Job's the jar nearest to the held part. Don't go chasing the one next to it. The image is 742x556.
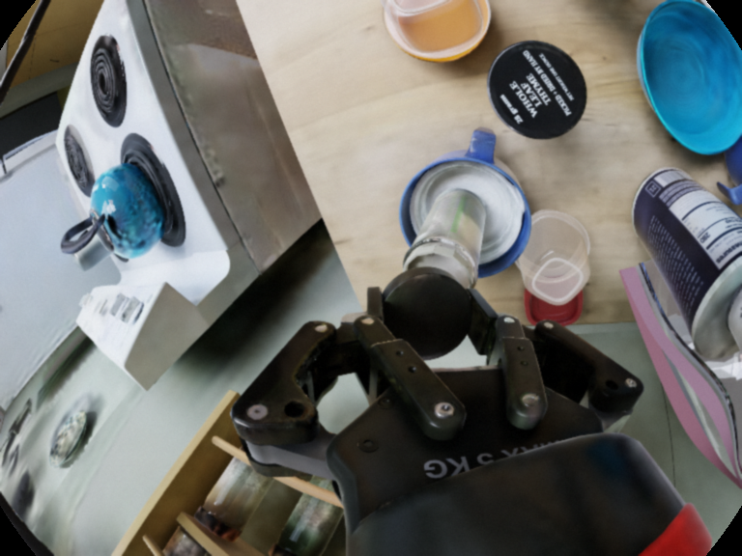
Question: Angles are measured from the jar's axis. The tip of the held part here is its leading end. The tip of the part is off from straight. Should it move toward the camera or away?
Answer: toward

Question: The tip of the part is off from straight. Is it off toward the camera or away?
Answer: away

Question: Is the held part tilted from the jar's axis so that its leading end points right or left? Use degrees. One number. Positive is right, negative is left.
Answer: -19

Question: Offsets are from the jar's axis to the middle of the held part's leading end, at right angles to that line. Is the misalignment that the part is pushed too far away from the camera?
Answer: Yes
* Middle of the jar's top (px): [436, 282]
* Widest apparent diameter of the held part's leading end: 91 px
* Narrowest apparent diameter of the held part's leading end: 81 px
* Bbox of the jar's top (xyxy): [401, 251, 471, 309]
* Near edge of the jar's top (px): [445, 253]
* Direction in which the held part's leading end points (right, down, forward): [-0.03, -0.31, 0.95]
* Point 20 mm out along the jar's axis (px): [428, 303]
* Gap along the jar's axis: 25.1 mm
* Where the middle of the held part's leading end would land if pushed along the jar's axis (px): [433, 283]
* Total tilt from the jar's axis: 32 deg
